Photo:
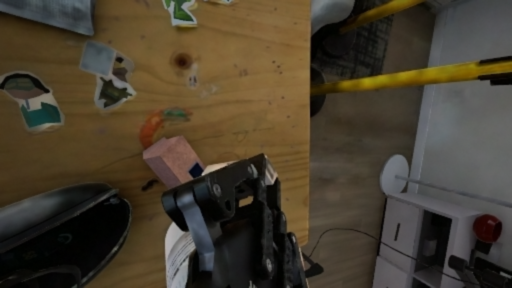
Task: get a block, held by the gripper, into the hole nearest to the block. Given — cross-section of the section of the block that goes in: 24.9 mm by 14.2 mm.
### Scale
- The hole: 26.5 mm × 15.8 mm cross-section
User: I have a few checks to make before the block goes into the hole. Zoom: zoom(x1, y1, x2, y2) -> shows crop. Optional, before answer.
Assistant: zoom(150, 110, 290, 250)
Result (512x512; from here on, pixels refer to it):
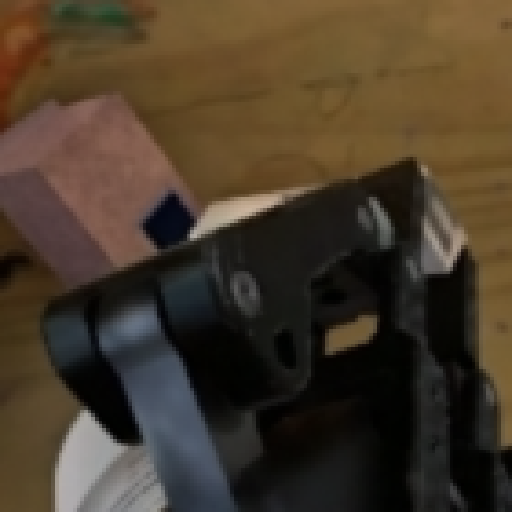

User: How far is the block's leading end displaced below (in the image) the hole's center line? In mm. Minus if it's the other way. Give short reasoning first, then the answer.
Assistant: Leading end at [222, 249], hole at [182, 241]
Gap along the axis ≈ 13.9 mm
Pushed straight in, it lands at [191, 252]
Its miss has a component of 12.3 px down in the image
Scale that way ≈ 3.33 px/mm
Offset = 12.3 / 3.33 = 3.7 mm
Answer: 3.7

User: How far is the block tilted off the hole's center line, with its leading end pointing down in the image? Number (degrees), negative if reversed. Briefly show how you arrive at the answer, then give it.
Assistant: Leading end at [222, 249]
50 mm back along its center line: [358, 231]
If it were straight, that would be at [353, 236]
The difference has a component of 4.5 px up in the image
At about 3.88 px/mm, that's 4.5 / 3.88 = 1.2 mm
Its back end leans asin(1.2 / 50) = 1° that way, so its leading end points down in the image
Answer: 1
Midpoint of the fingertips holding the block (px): [409, 223]
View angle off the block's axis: 44 degrees
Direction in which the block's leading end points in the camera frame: [-0.82, 0.18, 0.55]
